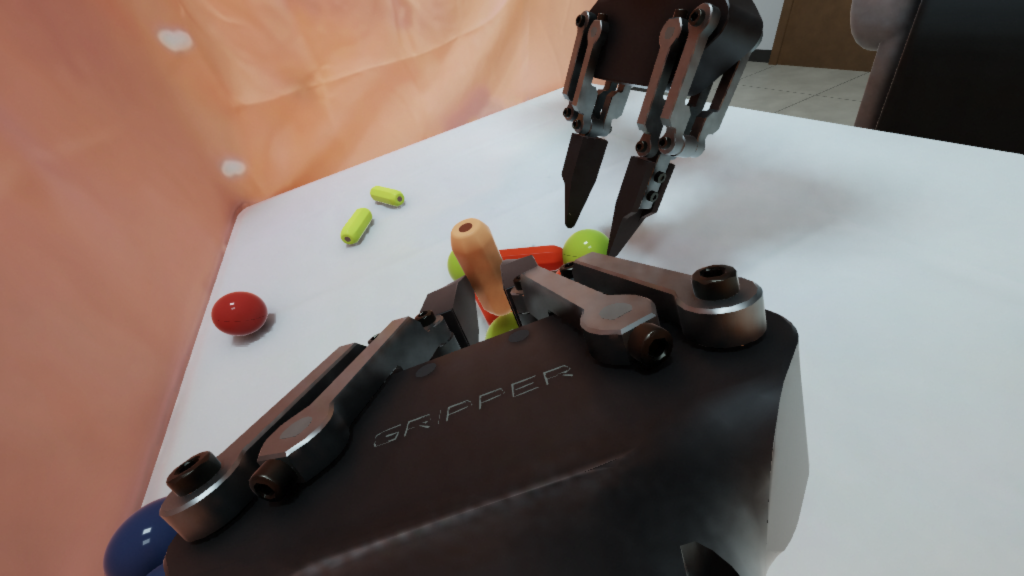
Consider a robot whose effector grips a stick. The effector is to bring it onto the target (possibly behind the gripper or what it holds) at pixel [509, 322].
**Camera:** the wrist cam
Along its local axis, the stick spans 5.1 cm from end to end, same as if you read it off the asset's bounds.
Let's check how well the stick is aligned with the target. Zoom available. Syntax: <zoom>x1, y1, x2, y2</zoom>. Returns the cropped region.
<zoom>400, 160, 590, 350</zoom>
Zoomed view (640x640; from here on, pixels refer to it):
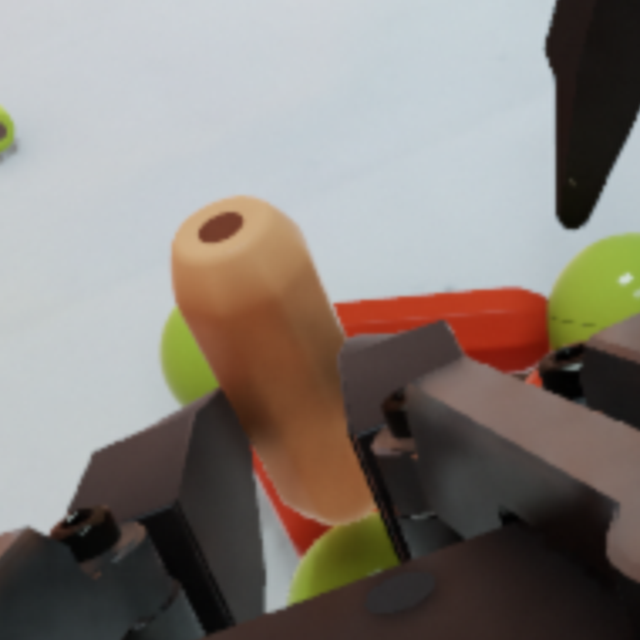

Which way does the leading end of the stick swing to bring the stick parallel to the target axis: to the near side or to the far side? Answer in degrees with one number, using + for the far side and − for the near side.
-1

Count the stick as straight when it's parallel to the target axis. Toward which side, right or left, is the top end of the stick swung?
left

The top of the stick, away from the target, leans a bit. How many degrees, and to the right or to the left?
5° to the left

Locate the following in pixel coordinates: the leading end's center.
[347, 493]

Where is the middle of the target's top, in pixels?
[368, 546]

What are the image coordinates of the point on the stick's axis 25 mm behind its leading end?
[291, 376]

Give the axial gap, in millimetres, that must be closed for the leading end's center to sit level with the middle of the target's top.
9.8 mm

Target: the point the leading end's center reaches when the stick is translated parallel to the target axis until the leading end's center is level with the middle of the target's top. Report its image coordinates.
[361, 536]
